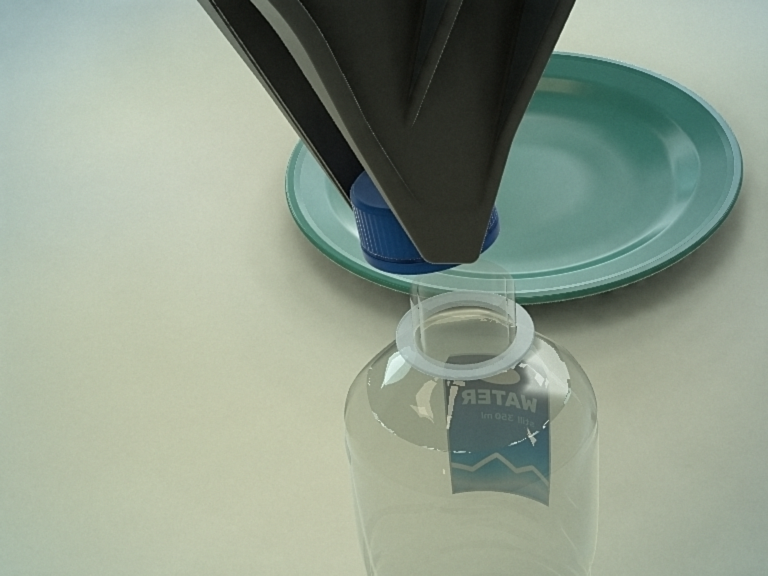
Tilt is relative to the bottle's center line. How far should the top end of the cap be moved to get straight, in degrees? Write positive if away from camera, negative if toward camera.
-6.8°

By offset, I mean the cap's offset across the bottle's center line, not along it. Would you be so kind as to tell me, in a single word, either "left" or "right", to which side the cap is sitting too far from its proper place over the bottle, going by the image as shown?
left

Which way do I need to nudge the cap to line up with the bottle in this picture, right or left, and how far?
Right, 6.0 mm

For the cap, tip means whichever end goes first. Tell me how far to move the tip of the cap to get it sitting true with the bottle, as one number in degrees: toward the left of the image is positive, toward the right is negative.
7.2°

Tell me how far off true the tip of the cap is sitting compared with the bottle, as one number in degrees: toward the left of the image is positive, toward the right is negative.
-7.2°

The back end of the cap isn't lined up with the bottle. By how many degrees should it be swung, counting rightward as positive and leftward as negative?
+7.2°

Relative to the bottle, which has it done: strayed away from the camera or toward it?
toward

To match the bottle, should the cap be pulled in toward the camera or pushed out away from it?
Pushed out

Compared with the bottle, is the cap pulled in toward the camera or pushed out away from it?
Pulled in
